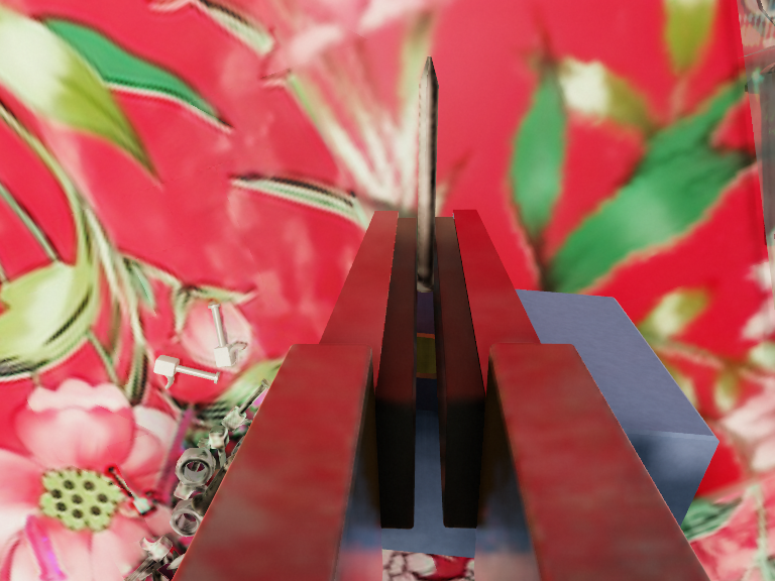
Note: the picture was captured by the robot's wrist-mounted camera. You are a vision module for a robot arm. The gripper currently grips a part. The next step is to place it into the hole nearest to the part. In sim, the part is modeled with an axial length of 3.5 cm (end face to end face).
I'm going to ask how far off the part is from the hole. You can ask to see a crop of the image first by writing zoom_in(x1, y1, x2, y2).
zoom_in(200, 120, 610, 530)
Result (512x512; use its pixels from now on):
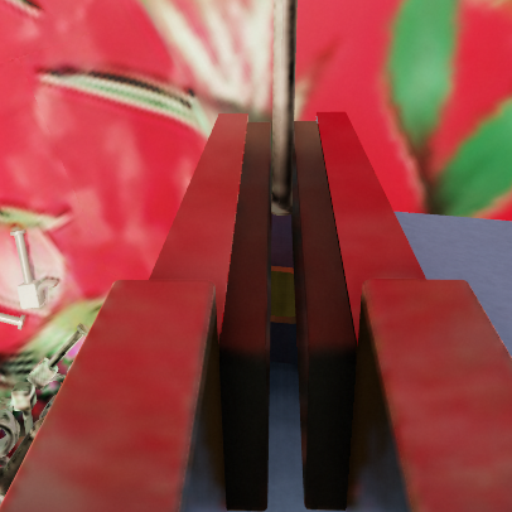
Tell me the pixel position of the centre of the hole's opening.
(278, 292)
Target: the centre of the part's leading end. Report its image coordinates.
(281, 207)
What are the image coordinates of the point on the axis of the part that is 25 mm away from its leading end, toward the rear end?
(285, 15)
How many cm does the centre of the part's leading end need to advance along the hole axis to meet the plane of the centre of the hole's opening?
0.79 cm
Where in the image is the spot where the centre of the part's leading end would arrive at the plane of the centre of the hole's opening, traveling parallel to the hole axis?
(276, 258)
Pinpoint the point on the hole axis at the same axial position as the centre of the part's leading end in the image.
(285, 237)
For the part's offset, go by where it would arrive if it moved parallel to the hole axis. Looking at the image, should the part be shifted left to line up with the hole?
No
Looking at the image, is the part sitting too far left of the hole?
Yes
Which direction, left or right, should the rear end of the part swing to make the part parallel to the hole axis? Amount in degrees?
Right, 4°
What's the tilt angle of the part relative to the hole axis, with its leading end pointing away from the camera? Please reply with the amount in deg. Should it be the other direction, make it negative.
7
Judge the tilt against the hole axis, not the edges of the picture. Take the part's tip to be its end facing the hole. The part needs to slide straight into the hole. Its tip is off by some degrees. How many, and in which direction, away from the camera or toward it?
7 degrees, away from the camera.
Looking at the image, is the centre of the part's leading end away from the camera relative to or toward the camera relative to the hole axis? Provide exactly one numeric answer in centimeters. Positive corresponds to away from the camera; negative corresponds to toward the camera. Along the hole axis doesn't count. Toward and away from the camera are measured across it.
0.82
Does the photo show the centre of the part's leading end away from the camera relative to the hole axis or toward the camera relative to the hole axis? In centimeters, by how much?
Away, 0.82 cm
